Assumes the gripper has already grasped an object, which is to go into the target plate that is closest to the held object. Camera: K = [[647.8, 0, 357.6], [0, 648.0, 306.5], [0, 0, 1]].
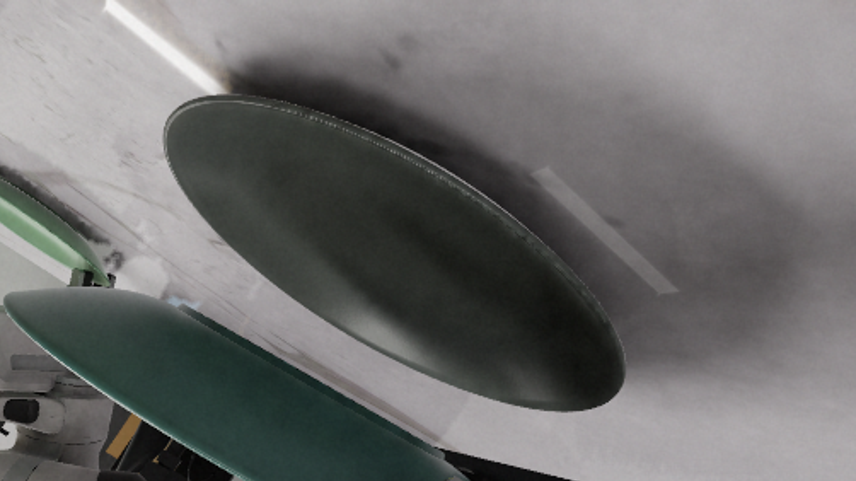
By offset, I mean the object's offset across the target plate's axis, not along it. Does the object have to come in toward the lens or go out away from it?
out

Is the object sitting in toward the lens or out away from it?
in

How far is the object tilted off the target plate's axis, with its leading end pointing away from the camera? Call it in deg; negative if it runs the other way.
-9

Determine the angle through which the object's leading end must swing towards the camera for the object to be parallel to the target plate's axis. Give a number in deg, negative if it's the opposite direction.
-9
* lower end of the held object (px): [313, 378]
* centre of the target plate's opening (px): [376, 283]
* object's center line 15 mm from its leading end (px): [290, 418]
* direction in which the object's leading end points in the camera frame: [0.49, -0.86, 0.12]
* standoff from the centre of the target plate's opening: 44.3 mm
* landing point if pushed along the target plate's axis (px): [380, 268]
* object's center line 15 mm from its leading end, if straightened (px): [289, 418]
